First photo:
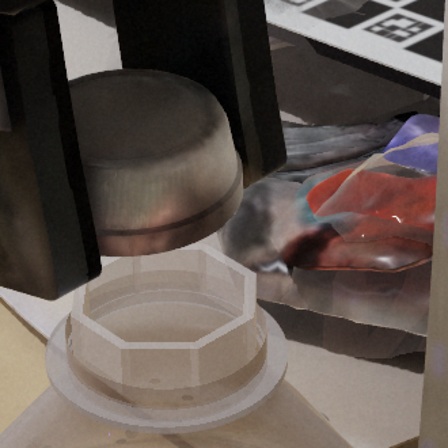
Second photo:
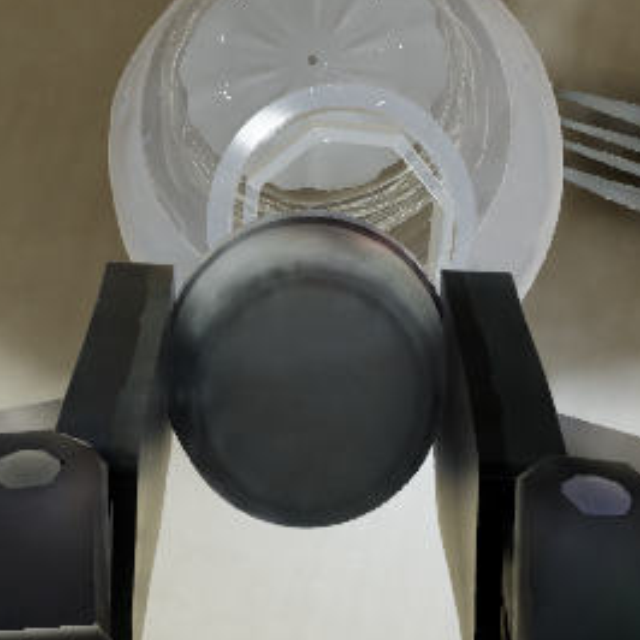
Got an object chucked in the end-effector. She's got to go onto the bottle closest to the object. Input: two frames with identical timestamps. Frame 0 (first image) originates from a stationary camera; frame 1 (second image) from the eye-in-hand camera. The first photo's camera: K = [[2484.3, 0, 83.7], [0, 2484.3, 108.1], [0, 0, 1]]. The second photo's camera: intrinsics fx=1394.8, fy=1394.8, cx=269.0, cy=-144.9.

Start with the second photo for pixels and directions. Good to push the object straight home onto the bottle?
No. Shift the object 4.6 mm right and 10.1 mm up in the image. Then push it straight on.
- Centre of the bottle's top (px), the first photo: [164, 293]
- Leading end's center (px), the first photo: [128, 192]
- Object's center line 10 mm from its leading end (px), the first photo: [124, 125]
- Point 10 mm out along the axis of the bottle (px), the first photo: [162, 227]
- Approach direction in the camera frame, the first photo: [0.04, 0.86, 0.51]
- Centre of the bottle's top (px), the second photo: [346, 236]
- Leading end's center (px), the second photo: [306, 355]
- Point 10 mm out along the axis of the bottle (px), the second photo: [351, 258]
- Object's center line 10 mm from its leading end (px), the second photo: [308, 390]
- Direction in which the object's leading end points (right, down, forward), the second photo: [0.00, 0.02, 1.00]
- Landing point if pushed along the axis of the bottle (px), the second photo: [304, 330]
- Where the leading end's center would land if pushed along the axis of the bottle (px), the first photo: [130, 249]
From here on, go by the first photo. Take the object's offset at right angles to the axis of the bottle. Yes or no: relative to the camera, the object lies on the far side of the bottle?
Yes
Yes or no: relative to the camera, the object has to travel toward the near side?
Yes
